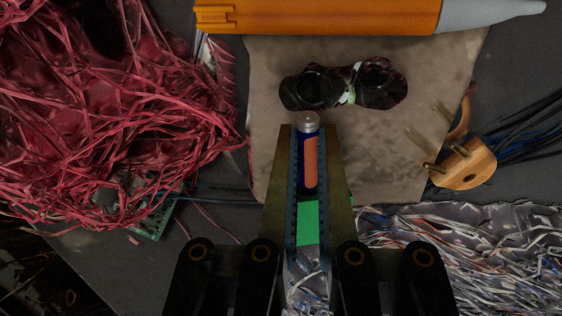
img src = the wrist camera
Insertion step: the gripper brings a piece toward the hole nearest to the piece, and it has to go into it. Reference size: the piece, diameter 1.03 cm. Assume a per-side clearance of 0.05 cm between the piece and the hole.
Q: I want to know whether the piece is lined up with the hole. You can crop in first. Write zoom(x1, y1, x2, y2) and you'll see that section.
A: zoom(250, 110, 350, 210)
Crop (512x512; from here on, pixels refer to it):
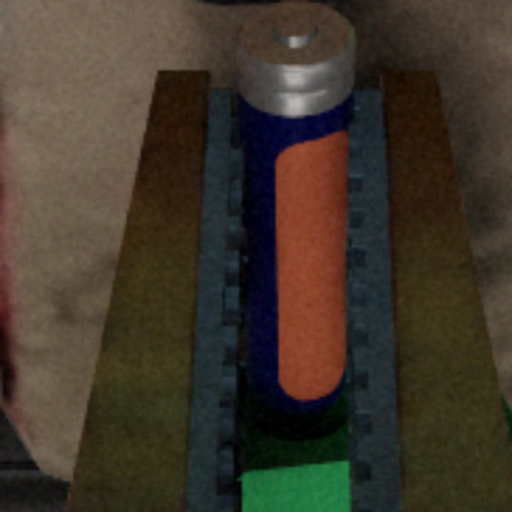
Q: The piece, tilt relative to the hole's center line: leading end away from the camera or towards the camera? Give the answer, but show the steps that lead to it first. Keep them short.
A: Leading end at (297, 379)
30 mm back along its center line: (295, 154)
If it were straight, that would be at (304, 123)
The difference has a component of 27.0 px towards the camera
At about 5.59 px/mm, that's 27.0 / 5.59 = 4.8 mm
Its back end leans asin(4.8 / 30) = 9° that way, so its leading end points away from the camera
=> Away
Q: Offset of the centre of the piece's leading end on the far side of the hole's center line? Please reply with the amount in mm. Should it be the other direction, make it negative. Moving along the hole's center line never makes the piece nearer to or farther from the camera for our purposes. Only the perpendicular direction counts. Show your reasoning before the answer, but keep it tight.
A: Leading end at (297, 379), hole at (296, 404)
Gap along the axis ≈ 1.7 mm
Pushed straight in, it lands at (297, 392)
Its miss has a component of 12.6 px away from the camera
Scale that way ≈ 6.2 px/mm
Offset = 12.6 / 6.2 = 2.0 mm
=> +2.0
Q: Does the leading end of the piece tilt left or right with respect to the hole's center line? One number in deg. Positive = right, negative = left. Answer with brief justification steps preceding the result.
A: Leading end at (297, 379)
30 mm back along its center line: (295, 154)
If it were straight, that would be at (304, 123)
The difference has a component of 7.5 px left
At about 11.0 px/mm, that's 7.5 / 11.0 = 0.7 mm
Its back end leans asin(0.7 / 30) = 1° that way, so its leading end points right
=> +1
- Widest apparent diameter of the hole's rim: 111 px
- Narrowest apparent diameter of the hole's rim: 70 px
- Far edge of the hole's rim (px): (296, 370)
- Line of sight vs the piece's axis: 42°
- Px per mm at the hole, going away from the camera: 6.3
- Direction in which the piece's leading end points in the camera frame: [0.06, 0.73, 0.68]
